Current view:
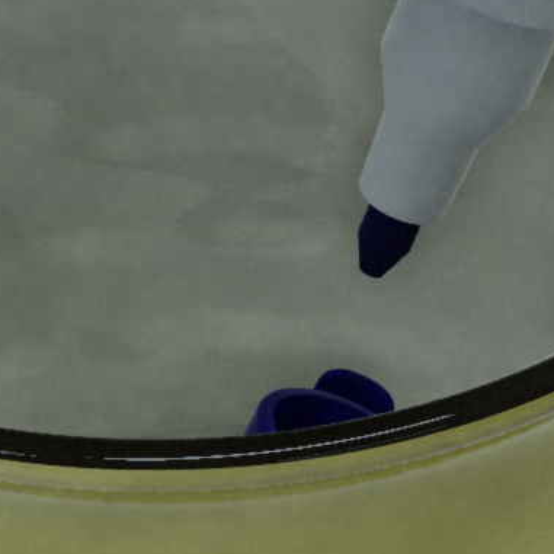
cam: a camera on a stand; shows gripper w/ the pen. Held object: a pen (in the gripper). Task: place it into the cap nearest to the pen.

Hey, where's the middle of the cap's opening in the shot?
(347, 446)
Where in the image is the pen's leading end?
(368, 275)
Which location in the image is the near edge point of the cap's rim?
(329, 478)
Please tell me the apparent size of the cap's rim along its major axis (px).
165
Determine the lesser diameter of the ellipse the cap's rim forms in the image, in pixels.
73
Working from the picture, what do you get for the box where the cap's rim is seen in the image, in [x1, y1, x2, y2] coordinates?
[273, 394, 421, 498]
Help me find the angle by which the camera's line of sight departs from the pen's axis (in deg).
61.4
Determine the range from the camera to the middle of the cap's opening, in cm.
40.4 cm
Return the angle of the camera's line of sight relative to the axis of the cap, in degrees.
63.7
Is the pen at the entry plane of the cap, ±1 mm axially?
no
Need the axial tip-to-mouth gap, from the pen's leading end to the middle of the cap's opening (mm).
13.1
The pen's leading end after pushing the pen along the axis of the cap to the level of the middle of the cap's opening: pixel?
(296, 406)
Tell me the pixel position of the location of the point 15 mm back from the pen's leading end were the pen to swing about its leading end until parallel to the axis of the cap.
(454, 121)
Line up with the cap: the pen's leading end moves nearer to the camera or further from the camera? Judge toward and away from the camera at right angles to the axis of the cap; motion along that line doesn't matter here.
nearer
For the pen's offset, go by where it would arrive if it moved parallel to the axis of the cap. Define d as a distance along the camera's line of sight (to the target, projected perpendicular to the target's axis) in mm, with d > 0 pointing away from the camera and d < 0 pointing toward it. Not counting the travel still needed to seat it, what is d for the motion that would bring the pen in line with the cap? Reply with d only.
-1.8
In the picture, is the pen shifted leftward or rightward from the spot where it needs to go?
It's shifted leftward.
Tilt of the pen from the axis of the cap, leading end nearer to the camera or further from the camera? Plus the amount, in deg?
4.2° further
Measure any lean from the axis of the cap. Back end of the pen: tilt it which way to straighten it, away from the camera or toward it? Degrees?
Away from the camera, 4.2°
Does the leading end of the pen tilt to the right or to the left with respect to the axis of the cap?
right
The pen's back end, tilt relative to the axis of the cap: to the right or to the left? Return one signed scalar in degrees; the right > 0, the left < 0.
-5.1
